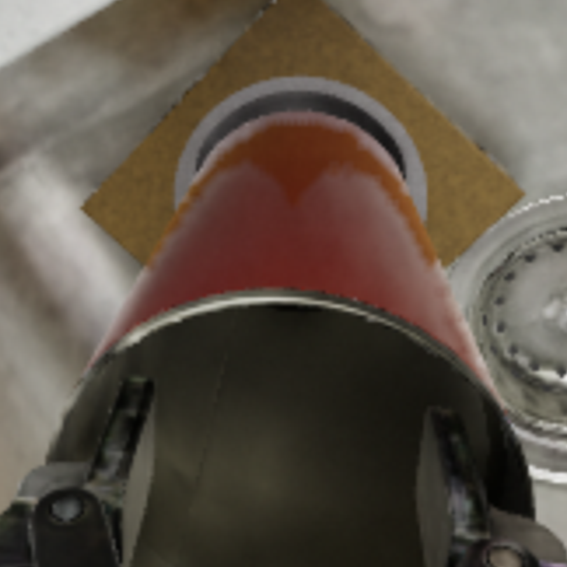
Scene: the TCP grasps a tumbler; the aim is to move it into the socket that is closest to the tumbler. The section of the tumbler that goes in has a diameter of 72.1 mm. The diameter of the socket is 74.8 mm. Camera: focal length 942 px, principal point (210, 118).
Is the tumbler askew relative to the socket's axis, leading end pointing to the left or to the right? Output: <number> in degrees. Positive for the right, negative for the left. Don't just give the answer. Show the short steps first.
Leading end at (299, 213)
50 mm back along its center line: (295, 284)
If it were straight, that would be at (297, 270)
The difference has a component of 2.6 px to the left
At about 3.73 px/mm, that's 2.6 / 3.73 = 0.7 mm
Its rear end leans asin(0.7 / 50) = 1° that way, so its leading end points to the right
=> 1
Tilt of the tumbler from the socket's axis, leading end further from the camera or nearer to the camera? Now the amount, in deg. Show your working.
Leading end at (299, 213)
50 mm back along its center line: (295, 284)
If it were straight, that would be at (297, 270)
The difference has a component of 14.0 px further from the camera
At about 3.5 px/mm, that's 14.0 / 3.5 = 4.0 mm
Its rear end leans asin(4.0 / 50) = 5° that way, so its leading end points nearer to the camera
=> 5° nearer
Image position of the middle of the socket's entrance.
(298, 200)
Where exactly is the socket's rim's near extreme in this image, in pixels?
(301, 90)
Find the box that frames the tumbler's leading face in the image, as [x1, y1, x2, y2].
[192, 110, 407, 309]
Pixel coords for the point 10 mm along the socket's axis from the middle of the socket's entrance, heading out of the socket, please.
(298, 210)
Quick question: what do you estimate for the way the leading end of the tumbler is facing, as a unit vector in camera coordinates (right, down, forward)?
[0.11, -0.29, 0.95]
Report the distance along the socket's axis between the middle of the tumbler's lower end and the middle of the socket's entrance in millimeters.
Hard to tell at this size: roughly 5 to 38 mm. A closer look would settle it.
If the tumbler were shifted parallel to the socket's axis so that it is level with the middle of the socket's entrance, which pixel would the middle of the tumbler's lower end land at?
(299, 201)
